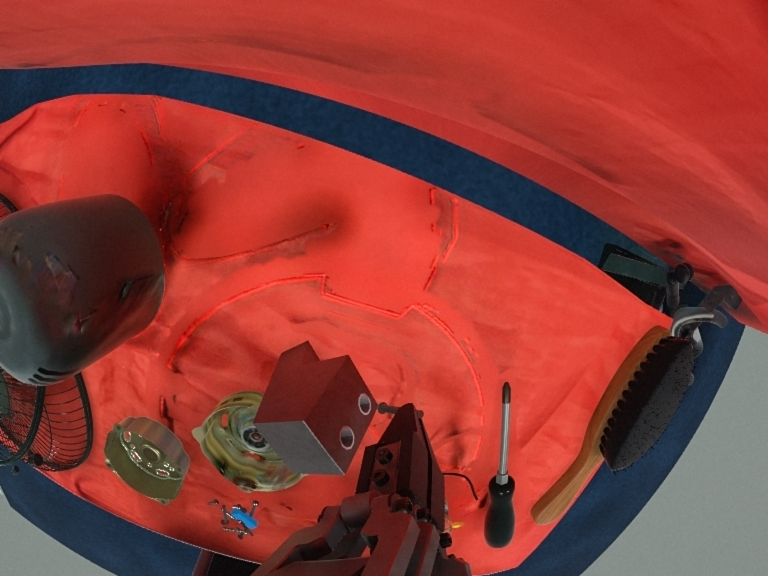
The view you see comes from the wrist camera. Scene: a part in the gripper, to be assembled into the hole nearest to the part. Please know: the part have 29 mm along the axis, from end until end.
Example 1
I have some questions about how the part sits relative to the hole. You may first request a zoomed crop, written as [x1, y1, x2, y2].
[330, 360, 430, 460]
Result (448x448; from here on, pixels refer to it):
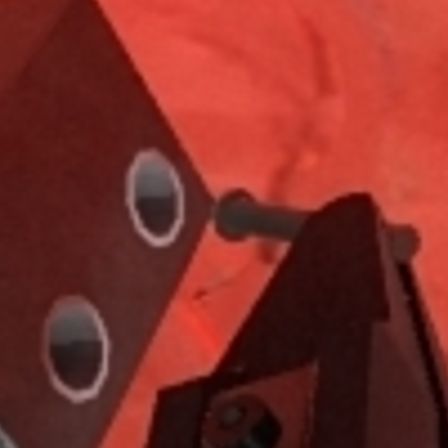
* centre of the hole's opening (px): (156, 197)
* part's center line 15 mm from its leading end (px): (314, 228)
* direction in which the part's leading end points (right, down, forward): [-0.64, 0.15, 0.75]
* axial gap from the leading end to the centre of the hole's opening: 9.1 mm
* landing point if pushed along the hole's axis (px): (159, 222)
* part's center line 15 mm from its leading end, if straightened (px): (341, 196)
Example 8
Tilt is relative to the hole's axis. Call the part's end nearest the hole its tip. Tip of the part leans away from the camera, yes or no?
Yes
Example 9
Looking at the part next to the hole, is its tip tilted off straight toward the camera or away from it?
Its tip is tilted off away from the camera.
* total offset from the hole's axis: 2.9 mm
